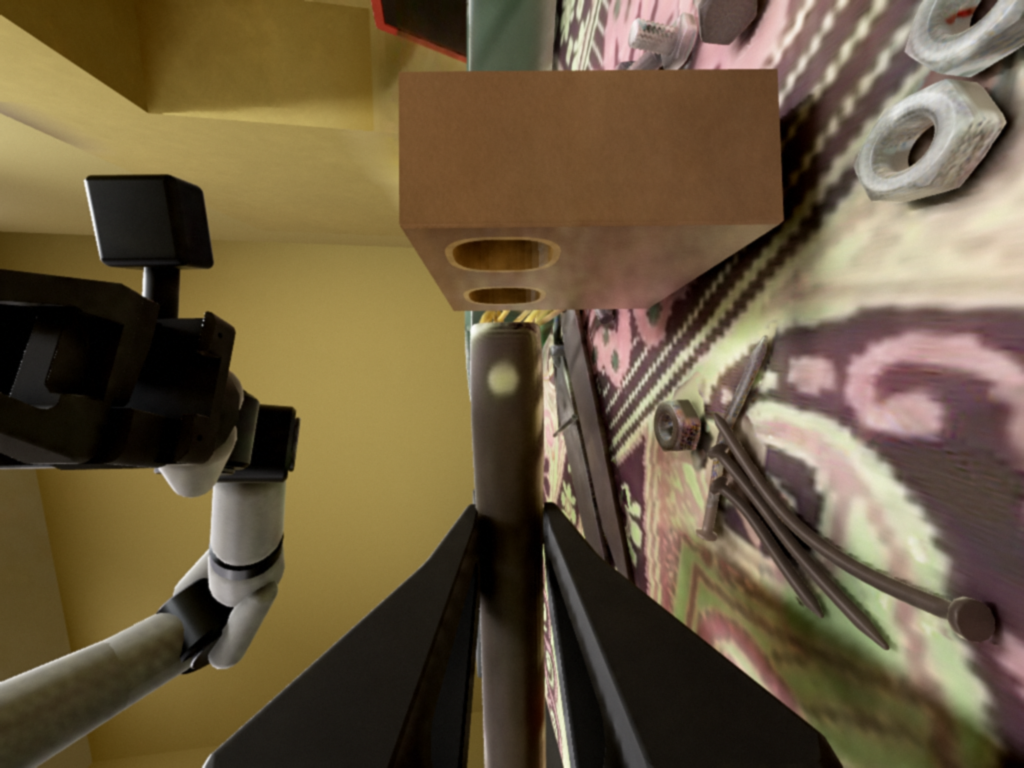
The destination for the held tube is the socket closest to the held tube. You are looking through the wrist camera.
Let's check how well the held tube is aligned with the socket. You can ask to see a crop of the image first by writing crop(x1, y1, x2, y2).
crop(290, 200, 730, 640)
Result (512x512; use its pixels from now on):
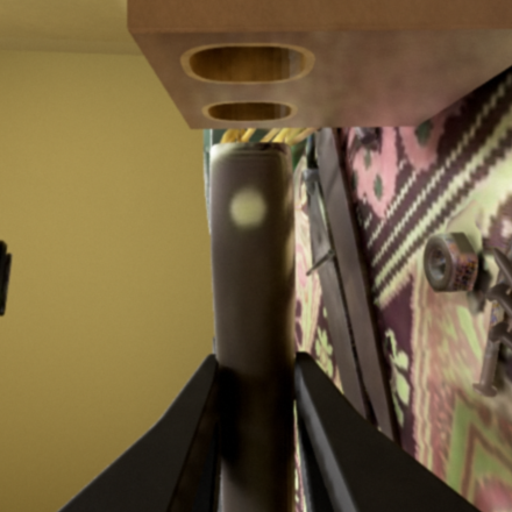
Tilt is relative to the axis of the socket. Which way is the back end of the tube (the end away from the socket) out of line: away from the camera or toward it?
Away from the camera
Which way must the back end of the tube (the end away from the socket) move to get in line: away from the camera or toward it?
Toward it
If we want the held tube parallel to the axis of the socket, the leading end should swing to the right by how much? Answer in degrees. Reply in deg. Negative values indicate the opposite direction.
+0.5
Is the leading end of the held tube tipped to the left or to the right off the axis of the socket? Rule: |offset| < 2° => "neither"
neither
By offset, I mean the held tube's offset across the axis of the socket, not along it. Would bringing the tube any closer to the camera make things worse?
Yes
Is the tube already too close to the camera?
Yes
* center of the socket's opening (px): [249, 112]
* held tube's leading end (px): [250, 143]
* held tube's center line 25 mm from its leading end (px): [253, 252]
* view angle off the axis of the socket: 75.4°
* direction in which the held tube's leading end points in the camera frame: [-0.02, -1.00, -0.08]
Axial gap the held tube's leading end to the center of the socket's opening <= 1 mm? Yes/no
no
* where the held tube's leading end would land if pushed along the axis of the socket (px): [250, 103]
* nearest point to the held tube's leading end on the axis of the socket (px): [250, 150]
